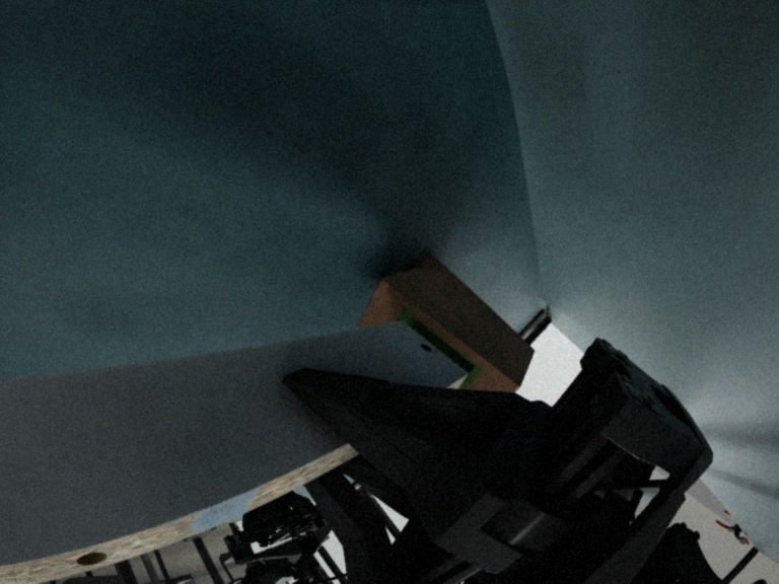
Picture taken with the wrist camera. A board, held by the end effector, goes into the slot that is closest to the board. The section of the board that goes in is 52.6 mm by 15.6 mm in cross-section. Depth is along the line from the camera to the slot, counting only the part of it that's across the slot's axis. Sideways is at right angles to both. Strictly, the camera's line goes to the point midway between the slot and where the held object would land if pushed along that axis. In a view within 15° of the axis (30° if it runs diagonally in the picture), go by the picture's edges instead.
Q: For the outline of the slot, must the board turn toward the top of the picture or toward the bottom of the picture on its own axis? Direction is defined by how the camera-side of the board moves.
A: Down
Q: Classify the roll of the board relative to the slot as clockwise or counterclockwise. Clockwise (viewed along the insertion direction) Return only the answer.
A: Counterclockwise
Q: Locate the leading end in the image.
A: (428, 356)
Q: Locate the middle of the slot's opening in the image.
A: (434, 349)
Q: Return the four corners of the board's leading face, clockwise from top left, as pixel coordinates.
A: (402, 320), (468, 373), (455, 393), (391, 340)
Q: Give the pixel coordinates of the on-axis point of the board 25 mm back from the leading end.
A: (405, 364)
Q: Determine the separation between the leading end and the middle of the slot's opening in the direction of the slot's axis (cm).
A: 1.32 cm
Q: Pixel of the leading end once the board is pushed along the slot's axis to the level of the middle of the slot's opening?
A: (436, 348)
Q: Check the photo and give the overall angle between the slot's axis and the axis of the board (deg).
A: 10 deg
